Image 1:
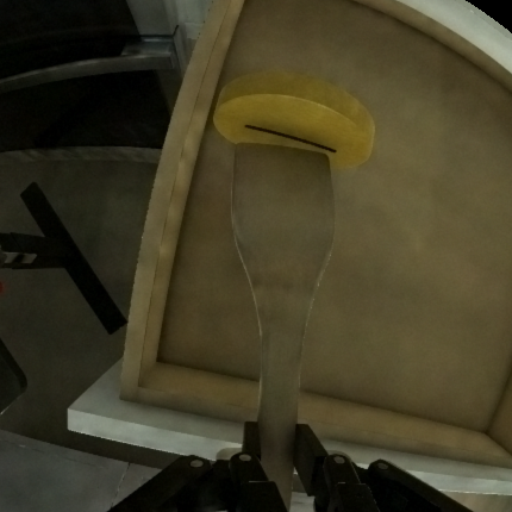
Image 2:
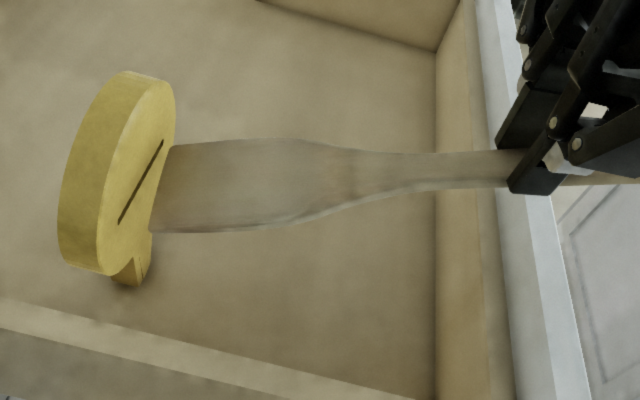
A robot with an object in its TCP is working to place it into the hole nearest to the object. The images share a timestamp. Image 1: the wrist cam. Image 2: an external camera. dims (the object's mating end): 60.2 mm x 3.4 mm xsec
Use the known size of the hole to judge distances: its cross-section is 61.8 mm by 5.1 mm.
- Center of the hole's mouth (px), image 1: [291, 137]
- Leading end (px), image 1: [282, 146]
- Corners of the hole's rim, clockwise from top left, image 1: [244, 124], [337, 150], [335, 153], [244, 127]
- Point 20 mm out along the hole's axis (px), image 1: [285, 162]
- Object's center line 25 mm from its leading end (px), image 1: [283, 175]
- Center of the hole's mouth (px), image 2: [142, 178]
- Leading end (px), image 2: [157, 187]
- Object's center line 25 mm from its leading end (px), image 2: [206, 184]
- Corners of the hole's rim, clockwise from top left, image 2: [163, 137], [163, 143], [117, 227], [117, 220]
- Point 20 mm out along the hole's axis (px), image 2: [180, 189]
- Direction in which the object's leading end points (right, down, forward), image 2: [-1.00, 0.05, 0.06]
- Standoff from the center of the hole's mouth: 10 mm
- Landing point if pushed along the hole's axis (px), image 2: [139, 181]
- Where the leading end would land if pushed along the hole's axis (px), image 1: [285, 134]
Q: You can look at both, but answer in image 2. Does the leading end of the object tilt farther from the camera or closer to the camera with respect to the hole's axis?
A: Farther
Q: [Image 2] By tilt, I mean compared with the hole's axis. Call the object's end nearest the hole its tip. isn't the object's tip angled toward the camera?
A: no
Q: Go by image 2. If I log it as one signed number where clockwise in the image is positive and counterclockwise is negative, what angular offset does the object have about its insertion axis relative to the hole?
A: -2°
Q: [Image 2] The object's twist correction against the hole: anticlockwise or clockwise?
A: The twist correction is clockwise.
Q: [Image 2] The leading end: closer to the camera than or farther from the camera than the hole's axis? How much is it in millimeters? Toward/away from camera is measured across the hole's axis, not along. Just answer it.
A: 5 mm closer
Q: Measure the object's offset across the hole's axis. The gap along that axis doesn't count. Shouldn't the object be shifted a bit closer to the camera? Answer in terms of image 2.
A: No
